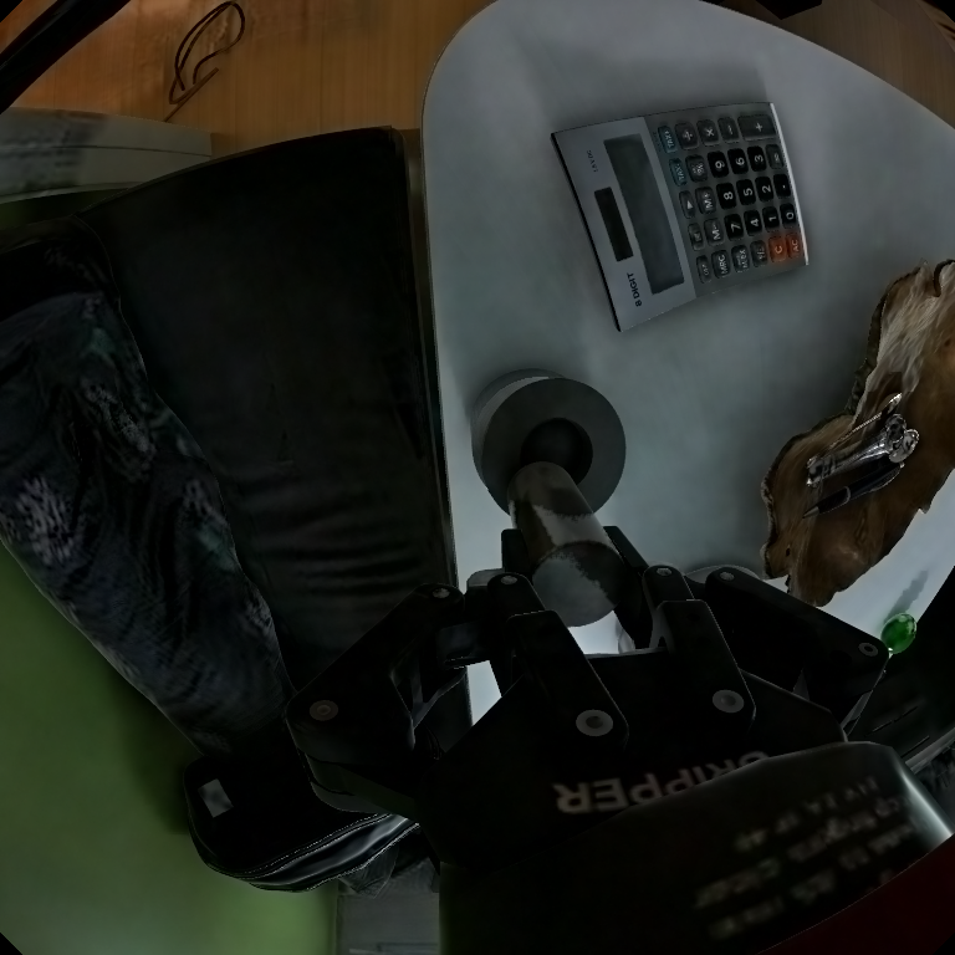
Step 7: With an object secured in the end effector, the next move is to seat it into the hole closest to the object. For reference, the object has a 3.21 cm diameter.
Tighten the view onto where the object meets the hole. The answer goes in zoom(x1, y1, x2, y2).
zoom(440, 370, 740, 670)
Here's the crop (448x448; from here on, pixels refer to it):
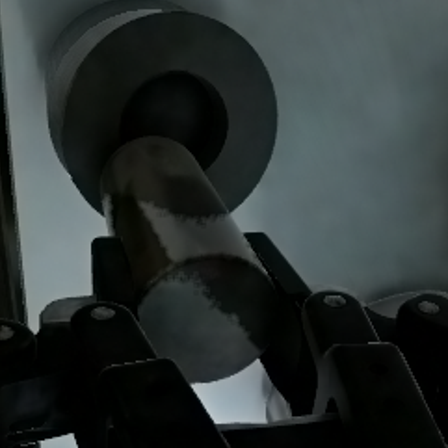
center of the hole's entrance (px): (175, 127)
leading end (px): (150, 184)
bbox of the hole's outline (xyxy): [119, 70, 228, 182]
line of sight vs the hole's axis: 21°
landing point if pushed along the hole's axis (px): (146, 180)
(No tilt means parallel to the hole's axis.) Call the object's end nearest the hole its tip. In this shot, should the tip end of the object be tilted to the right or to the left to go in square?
It should be tilted to the left.
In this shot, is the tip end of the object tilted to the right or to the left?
It's tilted to the right.
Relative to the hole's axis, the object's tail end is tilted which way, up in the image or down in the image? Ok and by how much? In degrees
5° down
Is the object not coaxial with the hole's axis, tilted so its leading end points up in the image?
yes
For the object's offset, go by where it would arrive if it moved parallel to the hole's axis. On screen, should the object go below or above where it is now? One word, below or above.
above
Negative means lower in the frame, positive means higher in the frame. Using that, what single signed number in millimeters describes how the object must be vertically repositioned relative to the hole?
+17.0 mm
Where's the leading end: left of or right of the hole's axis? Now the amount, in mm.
9.1 mm left
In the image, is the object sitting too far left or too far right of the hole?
Left
